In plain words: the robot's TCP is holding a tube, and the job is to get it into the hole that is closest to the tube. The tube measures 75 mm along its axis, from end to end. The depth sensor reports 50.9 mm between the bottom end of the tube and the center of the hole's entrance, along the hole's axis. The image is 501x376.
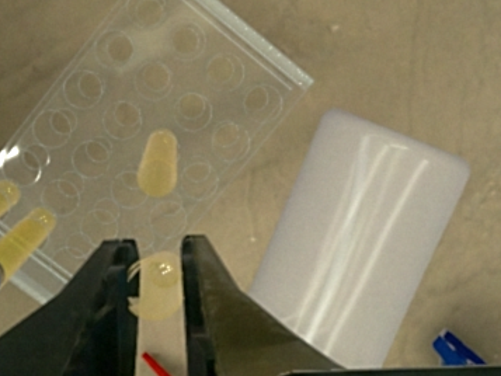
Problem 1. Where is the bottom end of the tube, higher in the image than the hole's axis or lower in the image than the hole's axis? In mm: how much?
lower, 2.5 mm
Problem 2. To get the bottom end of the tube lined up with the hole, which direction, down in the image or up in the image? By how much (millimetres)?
up, 2.5 mm
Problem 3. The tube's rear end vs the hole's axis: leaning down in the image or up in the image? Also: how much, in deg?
up, 16°
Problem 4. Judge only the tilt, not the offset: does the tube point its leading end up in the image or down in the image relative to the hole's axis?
down
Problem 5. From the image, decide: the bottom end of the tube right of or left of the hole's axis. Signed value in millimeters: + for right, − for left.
0.0
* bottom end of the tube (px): (165, 270)
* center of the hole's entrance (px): (167, 219)
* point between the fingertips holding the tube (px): (154, 225)
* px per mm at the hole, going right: 2.7
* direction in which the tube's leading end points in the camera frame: [-0.01, 0.13, 0.99]
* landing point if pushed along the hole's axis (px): (168, 226)
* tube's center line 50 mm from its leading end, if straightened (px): (161, 340)
